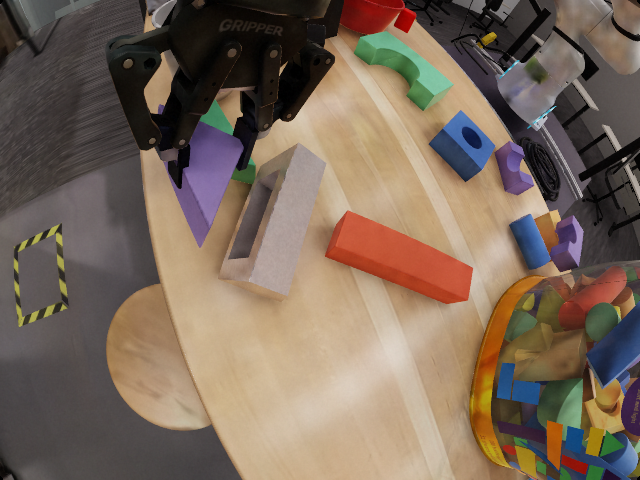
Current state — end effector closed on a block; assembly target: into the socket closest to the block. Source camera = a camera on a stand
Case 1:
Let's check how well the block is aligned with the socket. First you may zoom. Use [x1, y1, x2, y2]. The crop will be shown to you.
[120, 90, 360, 330]
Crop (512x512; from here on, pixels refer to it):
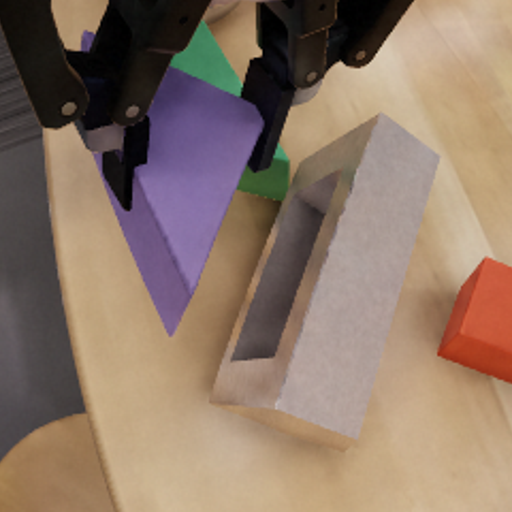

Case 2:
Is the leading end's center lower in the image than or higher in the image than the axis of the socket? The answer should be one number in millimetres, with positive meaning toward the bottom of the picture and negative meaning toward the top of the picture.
-2.4

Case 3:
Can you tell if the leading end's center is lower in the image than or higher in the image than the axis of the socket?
higher
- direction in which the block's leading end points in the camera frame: [0.83, 0.37, 0.41]
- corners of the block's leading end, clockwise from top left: (271, 111), (193, 294), (172, 338), (239, 171)

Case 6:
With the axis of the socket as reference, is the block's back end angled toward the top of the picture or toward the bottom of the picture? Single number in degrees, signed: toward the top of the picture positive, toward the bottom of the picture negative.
-5

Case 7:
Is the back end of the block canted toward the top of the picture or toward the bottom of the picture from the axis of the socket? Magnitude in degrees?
down, 5 degrees
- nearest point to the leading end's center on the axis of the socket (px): (210, 224)

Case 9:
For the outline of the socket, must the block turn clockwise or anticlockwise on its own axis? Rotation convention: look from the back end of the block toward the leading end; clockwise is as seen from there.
clockwise
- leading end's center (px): (219, 221)

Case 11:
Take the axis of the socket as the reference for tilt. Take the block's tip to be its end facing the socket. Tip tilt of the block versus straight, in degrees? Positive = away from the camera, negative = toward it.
-11°

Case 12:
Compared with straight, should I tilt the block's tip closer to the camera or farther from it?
Farther from the camera.

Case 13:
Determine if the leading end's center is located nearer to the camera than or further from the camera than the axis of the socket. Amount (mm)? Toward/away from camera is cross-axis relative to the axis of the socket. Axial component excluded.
Hard to tell from this view: probably between 15.0 mm nearer and 4.0 mm nearer. I'd look again from closer, or from another side.
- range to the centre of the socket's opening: 21.9 cm
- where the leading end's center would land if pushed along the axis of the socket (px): (297, 264)
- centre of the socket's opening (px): (284, 264)

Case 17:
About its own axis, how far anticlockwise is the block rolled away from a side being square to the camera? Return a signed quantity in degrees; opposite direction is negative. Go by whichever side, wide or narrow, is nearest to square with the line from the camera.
+33
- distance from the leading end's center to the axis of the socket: 11.8 mm
